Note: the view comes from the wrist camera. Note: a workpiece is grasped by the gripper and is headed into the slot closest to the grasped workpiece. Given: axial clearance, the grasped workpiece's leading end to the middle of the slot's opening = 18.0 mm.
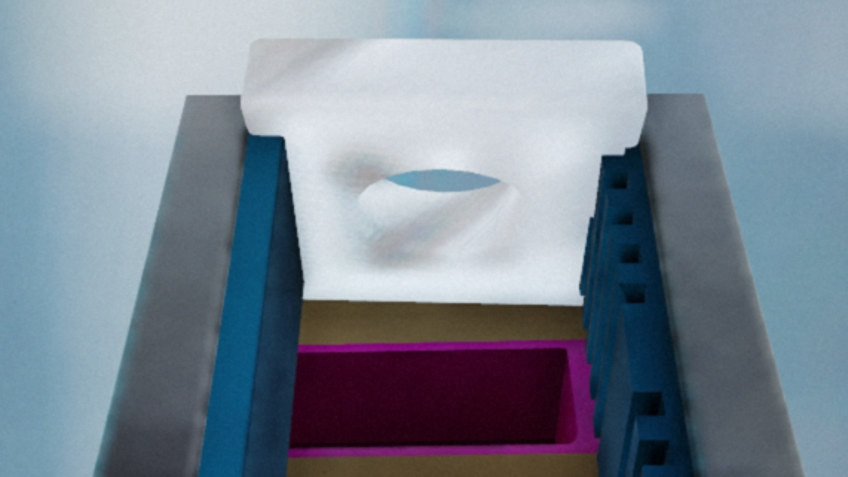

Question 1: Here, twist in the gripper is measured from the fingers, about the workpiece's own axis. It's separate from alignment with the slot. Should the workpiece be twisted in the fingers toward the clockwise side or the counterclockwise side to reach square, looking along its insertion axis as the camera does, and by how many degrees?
the counterclockwise side, 2 degrees
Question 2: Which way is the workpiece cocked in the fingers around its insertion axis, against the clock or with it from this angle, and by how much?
With the clock, 2°
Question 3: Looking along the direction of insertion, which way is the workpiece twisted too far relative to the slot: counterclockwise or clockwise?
clockwise
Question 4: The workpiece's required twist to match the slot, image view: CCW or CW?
CCW
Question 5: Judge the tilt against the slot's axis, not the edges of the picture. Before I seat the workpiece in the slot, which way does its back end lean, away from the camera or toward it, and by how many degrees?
Toward the camera, by 6 degrees.
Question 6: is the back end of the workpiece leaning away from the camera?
no
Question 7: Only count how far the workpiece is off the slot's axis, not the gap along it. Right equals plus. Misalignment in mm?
5 mm
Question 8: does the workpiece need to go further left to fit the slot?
yes
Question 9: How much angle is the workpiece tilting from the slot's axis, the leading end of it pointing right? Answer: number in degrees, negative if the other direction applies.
+1
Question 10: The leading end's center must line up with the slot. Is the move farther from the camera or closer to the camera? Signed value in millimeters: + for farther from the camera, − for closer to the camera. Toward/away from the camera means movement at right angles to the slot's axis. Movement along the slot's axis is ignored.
-1
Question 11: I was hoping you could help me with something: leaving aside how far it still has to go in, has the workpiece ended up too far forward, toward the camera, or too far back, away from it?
back
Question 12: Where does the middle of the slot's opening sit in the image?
(399, 397)
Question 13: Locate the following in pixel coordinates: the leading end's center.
(442, 277)
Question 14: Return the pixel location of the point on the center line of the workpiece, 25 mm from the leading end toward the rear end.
(443, 105)
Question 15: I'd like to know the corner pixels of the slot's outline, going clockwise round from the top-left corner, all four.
(231, 353), (566, 347), (579, 443), (222, 449)
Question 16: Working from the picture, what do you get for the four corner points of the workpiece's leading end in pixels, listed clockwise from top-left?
(296, 245), (593, 251), (596, 310), (290, 303)
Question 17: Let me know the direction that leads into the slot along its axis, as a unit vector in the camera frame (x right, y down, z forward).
[0.03, 0.70, 0.71]
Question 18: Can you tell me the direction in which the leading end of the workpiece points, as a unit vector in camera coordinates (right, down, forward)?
[0.04, 0.62, 0.79]
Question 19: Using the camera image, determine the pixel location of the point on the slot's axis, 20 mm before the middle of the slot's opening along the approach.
(397, 274)
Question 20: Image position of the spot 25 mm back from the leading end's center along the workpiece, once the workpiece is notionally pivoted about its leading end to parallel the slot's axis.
(446, 82)
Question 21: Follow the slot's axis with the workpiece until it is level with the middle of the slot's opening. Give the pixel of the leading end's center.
(441, 387)
